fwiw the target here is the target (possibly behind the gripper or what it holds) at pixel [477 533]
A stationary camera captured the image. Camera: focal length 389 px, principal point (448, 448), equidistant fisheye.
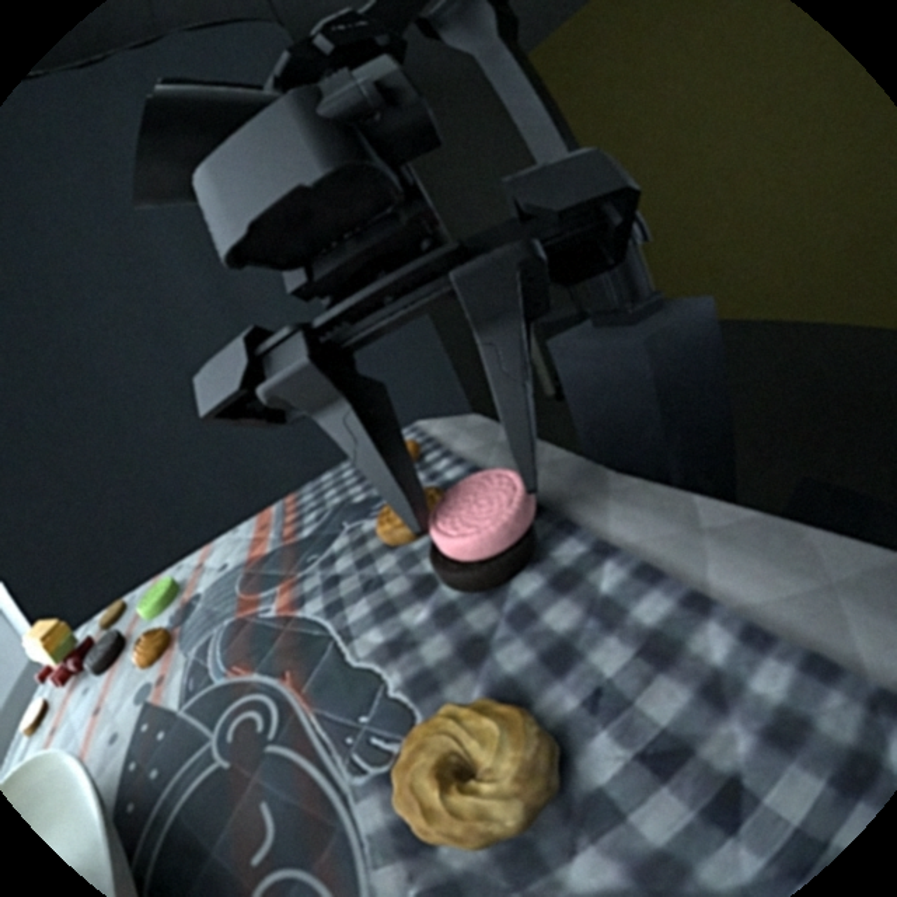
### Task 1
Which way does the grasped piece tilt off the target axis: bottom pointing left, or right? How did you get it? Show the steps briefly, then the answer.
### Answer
Bottom at (486, 520)
10 mm back along its center line: (475, 501)
If it were straight, that would be at (476, 499)
The difference has a component of 2.1 px left
At about 2.8 px/mm, that's 2.1 / 2.8 = 0.8 mm
Its back end leans asin(0.8 / 10) = 5° that way, so its bottom points right
Answer: Right

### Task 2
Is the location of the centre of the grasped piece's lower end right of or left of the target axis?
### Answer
Right

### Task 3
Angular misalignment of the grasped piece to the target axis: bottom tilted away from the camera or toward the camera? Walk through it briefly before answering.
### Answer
If it were straight, the grasped piece would be seen about 57° from end-on
It's seen about 54° from end-on
Its back end leans 57 - 54 = 3° toward the camera, so its bottom points away from the camera
Answer: Away

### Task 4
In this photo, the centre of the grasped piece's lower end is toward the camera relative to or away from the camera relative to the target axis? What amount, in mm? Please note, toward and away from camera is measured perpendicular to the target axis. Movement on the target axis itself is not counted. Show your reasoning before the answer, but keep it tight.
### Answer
Bottom at (486, 520), target at (477, 533)
Gap along the axis ≈ 2.2 mm
Pushed straight on, it lands at (488, 525)
Its miss has a component of 2.6 px away from the camera
Scale that way ≈ 1.51 px/mm
Offset = 2.6 / 1.51 = 1.7 mm
Answer: Away, 1.7 mm

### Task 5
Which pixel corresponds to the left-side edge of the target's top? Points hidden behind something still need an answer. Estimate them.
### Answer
(427, 557)

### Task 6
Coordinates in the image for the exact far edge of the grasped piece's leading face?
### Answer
(473, 496)

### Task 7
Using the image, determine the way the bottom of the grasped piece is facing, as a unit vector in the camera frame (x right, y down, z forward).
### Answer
[0.46, 0.79, 0.41]

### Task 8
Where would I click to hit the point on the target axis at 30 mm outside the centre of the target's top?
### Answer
(444, 467)
